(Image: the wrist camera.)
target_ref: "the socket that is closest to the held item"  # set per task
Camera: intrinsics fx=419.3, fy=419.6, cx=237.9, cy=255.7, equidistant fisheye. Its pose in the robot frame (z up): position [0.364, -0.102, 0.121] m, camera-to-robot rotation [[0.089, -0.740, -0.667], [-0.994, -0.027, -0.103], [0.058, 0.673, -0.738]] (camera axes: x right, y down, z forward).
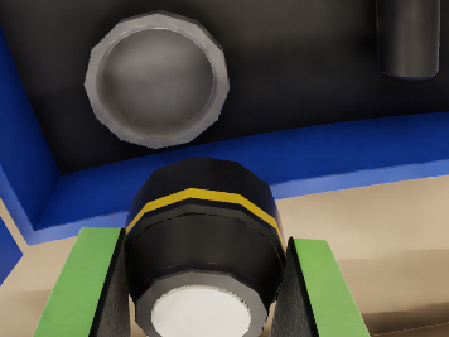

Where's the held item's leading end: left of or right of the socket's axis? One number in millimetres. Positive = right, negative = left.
15.3
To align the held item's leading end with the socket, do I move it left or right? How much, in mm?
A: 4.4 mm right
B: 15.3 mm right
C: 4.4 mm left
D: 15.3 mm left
D
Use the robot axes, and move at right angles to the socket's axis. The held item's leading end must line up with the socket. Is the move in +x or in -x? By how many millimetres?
+x, 12.0 mm
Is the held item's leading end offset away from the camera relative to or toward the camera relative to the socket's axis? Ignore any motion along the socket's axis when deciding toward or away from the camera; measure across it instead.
away
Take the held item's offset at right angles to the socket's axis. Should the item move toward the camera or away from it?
toward
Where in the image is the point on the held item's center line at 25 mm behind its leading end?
[200, 321]
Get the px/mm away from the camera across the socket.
3.5
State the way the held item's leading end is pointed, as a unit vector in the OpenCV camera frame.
[-0.04, -0.67, 0.74]
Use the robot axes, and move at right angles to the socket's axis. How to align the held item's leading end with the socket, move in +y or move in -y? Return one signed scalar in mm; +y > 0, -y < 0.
13.9
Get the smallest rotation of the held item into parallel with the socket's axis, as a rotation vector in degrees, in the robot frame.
[1, 0, 0]
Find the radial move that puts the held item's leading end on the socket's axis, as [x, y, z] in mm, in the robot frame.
[12.0, 13.9, 0.0]
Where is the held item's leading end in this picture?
[204, 219]
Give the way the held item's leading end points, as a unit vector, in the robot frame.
[0.00, -0.02, -1.00]
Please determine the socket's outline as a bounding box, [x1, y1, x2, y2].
[98, 28, 215, 137]
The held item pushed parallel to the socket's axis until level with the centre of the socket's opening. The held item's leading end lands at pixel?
[205, 126]
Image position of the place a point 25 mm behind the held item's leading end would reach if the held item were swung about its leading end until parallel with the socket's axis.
[204, 321]
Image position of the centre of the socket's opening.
[155, 84]
